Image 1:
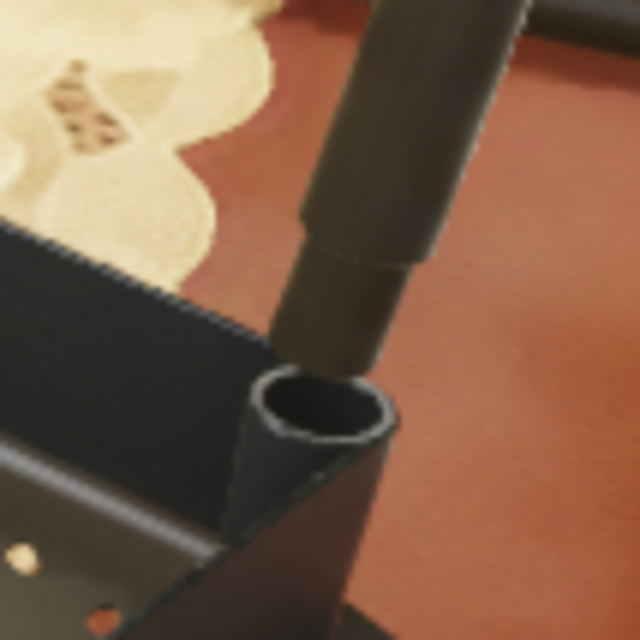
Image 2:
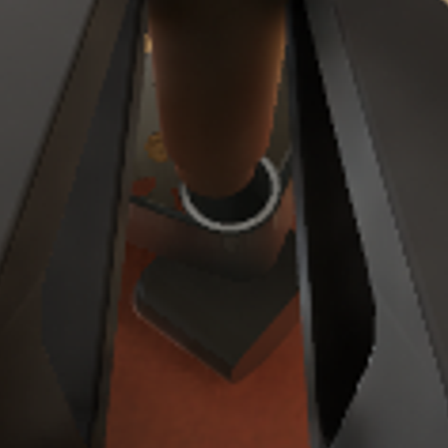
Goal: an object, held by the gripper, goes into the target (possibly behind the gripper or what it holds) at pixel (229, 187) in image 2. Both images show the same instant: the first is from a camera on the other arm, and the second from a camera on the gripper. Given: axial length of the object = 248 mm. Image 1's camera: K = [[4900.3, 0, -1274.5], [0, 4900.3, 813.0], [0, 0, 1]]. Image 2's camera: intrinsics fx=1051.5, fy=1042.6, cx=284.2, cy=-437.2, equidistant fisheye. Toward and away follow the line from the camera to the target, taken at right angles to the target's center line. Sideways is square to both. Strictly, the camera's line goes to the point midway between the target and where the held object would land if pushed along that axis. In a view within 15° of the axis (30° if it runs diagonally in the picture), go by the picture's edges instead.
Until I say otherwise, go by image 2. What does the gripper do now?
Tilt the object's top 3 degrees left and 6 degrees away from the camera, pivoting on its leading end. Move the object 1.7 mm right and 1.9 mm toward the camera. Then slide it straight in.
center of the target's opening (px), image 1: (322, 404)
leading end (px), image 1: (320, 352)
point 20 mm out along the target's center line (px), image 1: (356, 267)
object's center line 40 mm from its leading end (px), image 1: (427, 65)
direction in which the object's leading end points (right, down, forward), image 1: [-0.12, 0.79, 0.60]
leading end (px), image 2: (214, 161)
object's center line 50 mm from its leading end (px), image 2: (216, 52)
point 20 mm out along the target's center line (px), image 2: (222, 144)
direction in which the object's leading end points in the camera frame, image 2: [-0.06, 0.76, 0.64]
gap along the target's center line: 8.4 mm
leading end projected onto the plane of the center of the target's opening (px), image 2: (218, 179)
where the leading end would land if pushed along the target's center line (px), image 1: (306, 409)
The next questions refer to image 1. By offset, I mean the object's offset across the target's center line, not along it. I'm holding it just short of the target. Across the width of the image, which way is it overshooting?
To the left.
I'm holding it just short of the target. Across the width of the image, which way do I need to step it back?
To the right.
